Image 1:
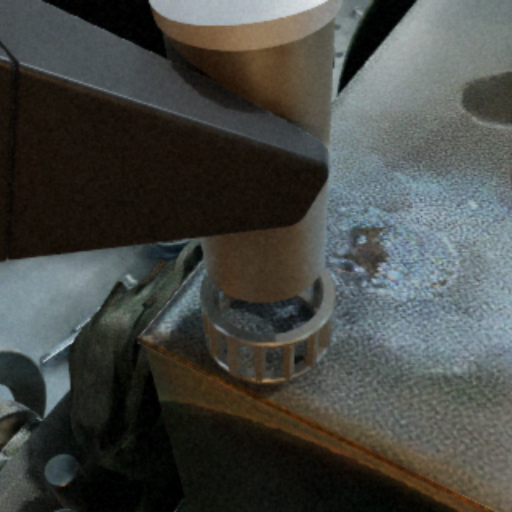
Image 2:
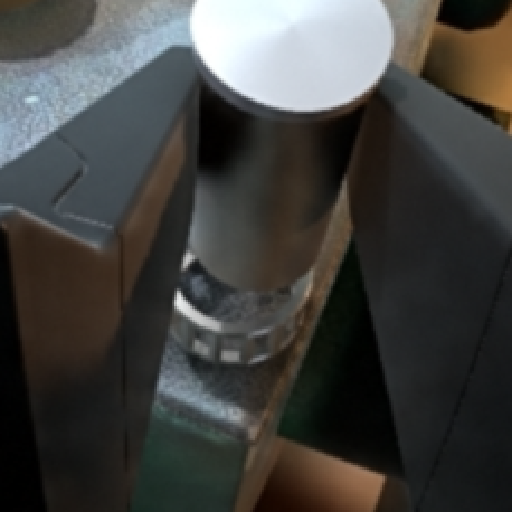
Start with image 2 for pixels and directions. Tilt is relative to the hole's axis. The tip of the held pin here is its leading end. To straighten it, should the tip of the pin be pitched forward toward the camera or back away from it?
The tip should be pitched forward toward the camera.
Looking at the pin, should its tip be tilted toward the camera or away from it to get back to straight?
toward
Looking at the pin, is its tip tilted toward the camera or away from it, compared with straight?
away
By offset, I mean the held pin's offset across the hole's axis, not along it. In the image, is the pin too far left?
No
